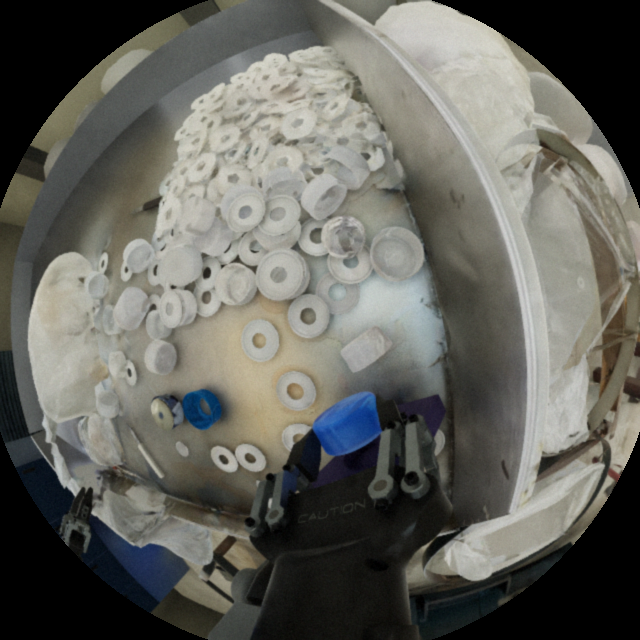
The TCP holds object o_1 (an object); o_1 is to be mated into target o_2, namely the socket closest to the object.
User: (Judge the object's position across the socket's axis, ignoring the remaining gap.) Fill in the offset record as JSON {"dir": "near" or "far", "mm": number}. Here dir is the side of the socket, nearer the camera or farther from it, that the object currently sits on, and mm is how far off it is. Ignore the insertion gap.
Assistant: {"dir": "near", "mm": 17.5}
